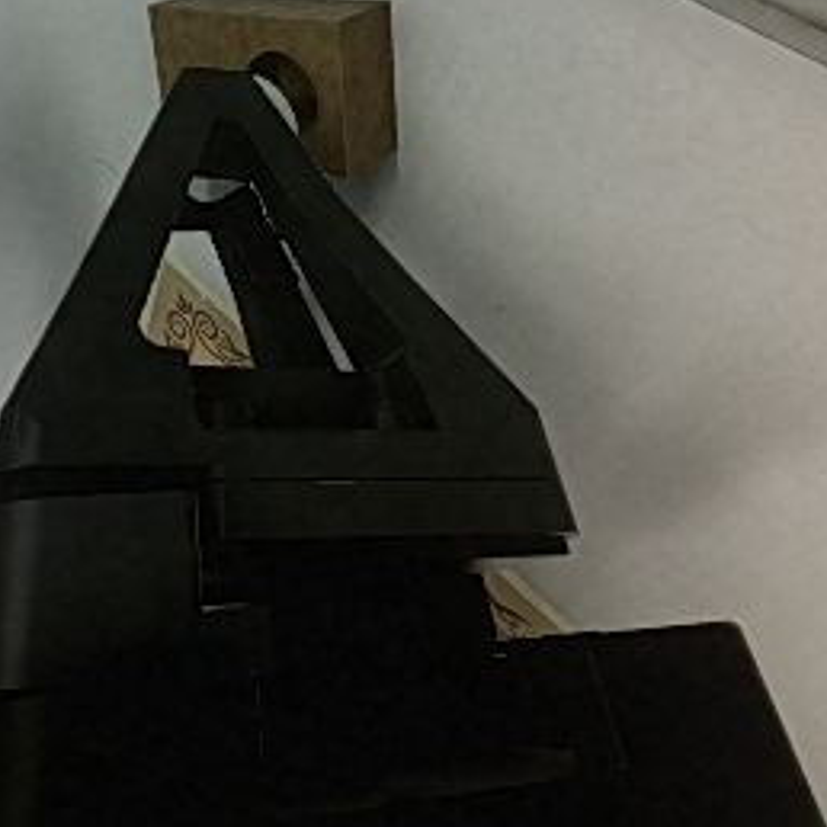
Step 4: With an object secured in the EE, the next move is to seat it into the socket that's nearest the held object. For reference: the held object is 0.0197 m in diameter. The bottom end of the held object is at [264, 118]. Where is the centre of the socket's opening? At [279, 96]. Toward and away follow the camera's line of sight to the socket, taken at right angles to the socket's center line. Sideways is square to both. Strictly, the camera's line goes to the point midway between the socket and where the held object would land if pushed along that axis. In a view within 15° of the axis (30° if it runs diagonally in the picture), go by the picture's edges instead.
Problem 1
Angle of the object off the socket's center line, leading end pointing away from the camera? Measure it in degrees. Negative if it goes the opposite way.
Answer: -7
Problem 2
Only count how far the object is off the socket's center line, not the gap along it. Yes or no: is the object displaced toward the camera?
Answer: Yes
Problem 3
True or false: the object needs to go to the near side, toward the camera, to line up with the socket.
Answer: False
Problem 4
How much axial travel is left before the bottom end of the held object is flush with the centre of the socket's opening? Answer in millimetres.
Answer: 11.4 mm
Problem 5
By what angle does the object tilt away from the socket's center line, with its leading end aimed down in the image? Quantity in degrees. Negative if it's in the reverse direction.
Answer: -2
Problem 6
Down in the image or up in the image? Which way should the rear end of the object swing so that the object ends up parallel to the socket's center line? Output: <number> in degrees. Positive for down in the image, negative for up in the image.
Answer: -2
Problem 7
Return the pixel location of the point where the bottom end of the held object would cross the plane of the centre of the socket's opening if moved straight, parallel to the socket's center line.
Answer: [298, 102]
